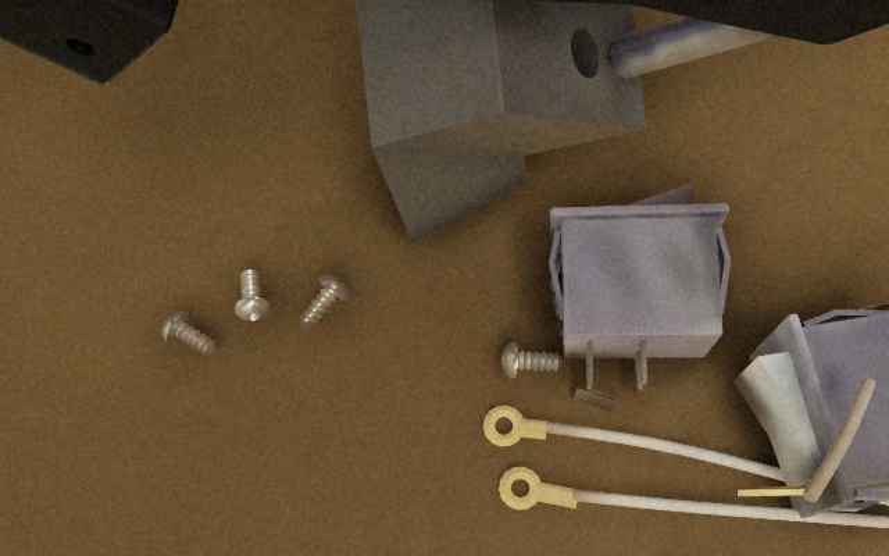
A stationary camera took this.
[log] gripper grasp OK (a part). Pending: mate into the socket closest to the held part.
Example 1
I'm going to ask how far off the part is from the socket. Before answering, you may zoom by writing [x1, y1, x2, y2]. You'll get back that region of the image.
[530, 0, 780, 250]
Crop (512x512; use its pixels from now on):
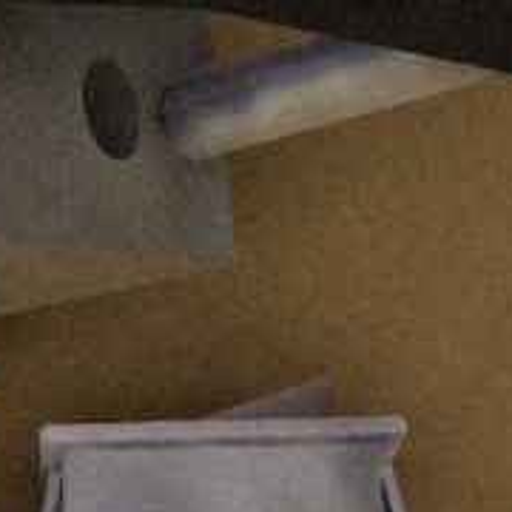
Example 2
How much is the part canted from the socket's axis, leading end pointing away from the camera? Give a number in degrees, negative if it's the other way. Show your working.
If it were straight, the part would be seen about 61° from end-on
It's seen about 62° from end-on
Its back end leans 62 - 61 = 1° away from the camera, so its leading end points toward the camera
Final answer: -1
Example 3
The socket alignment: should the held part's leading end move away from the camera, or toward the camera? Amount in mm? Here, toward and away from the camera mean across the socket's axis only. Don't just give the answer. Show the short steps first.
Leading end at [177, 119], socket at [111, 109]
Gap along the axis ≈ 0.4 mm
Pushed straight in, it lands at [173, 121]
Its miss has a component of 56.8 px away from the camera
Scale that way ≈ 6.25 px/mm
Offset = 56.8 / 6.25 = 9.1 mm
Final answer: toward, 9.1 mm
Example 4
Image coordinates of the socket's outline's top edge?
[98, 56]
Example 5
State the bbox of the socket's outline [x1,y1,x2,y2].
[81, 57, 140, 160]
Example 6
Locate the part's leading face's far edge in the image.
[197, 113]
